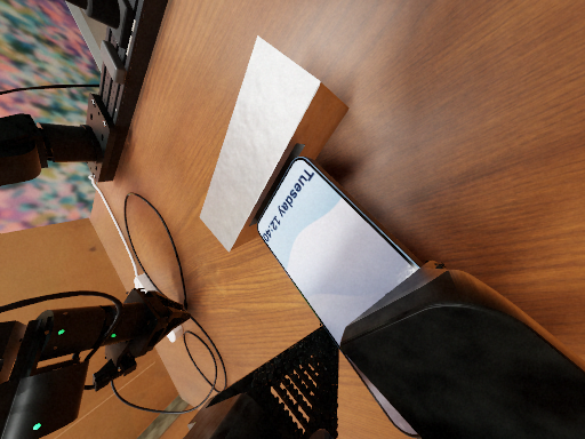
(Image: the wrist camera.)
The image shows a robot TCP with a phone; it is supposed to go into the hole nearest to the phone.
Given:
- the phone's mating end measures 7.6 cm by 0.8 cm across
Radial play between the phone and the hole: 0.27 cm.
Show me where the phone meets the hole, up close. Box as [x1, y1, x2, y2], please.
[190, 120, 440, 370]
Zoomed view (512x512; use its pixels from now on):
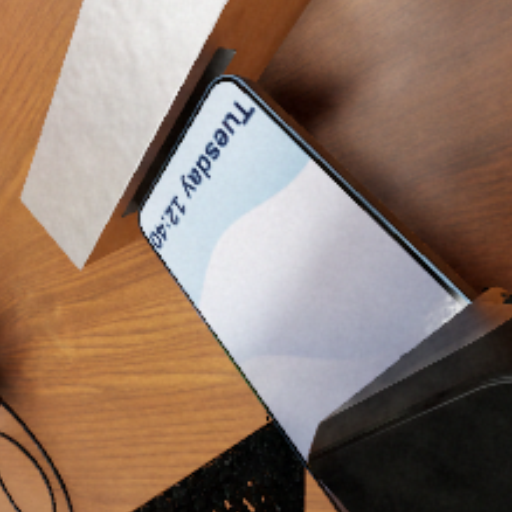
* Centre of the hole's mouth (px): x=171, y=144
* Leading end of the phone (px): x=177, y=152
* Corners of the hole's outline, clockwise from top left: x=217, y=47, x=237, y=50, x=141, y=209, x=120, y=218
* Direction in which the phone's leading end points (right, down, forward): [-0.59, -0.72, 0.35]
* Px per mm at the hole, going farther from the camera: 1.0
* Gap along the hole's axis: 0.0045 m
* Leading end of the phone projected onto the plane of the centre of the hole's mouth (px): x=169, y=144
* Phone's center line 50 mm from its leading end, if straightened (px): x=274, y=247
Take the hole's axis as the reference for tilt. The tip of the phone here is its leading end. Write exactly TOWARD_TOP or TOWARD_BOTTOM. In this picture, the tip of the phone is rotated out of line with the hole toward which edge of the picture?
TOWARD_TOP
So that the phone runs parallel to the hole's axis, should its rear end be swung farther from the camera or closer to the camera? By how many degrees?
Farther, 8.7°
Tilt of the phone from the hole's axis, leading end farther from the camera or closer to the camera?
Farther
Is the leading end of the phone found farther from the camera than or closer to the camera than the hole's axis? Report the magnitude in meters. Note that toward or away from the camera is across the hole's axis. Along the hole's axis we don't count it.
Unclear from this view: probably between 0.0040 m closer and 0.0070 m farther. A closer look or another angle would help.
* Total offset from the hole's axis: 0.0021 m
